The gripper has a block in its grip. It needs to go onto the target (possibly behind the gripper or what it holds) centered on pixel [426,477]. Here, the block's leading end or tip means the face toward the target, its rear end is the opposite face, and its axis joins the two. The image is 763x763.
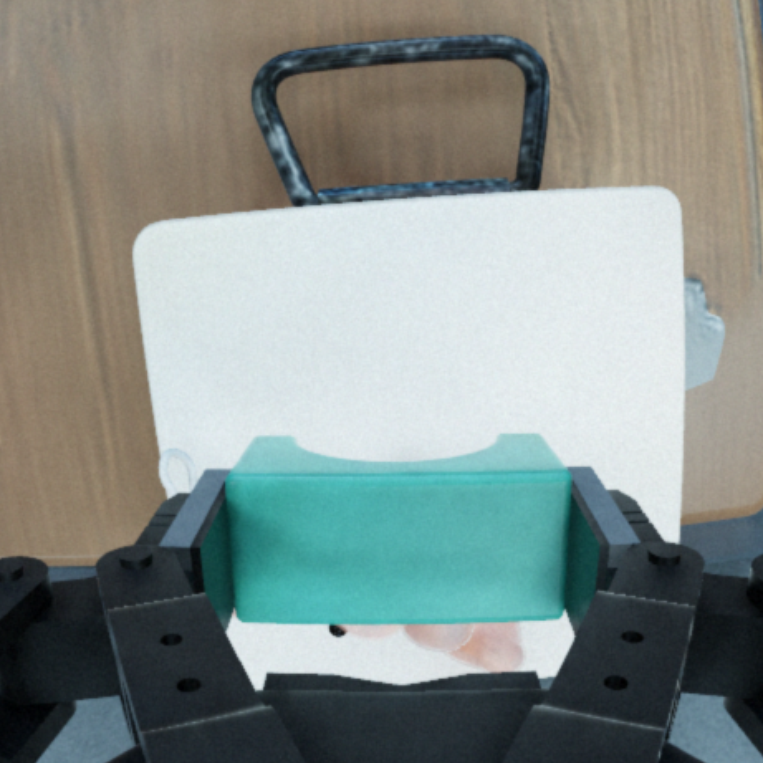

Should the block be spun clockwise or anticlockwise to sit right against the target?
anticlockwise
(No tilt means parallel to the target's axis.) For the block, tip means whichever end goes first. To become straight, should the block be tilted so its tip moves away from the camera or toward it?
It should be tilted so its tip moves toward the camera.
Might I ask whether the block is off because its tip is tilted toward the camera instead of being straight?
No
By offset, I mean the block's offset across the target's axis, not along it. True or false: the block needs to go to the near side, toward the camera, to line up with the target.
False
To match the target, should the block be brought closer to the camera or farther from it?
Farther
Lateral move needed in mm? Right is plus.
7.2 mm
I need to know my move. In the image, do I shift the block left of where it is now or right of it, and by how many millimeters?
Right of it, 7.2 mm
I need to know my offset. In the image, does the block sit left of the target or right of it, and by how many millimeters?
Left of it, 7.2 mm
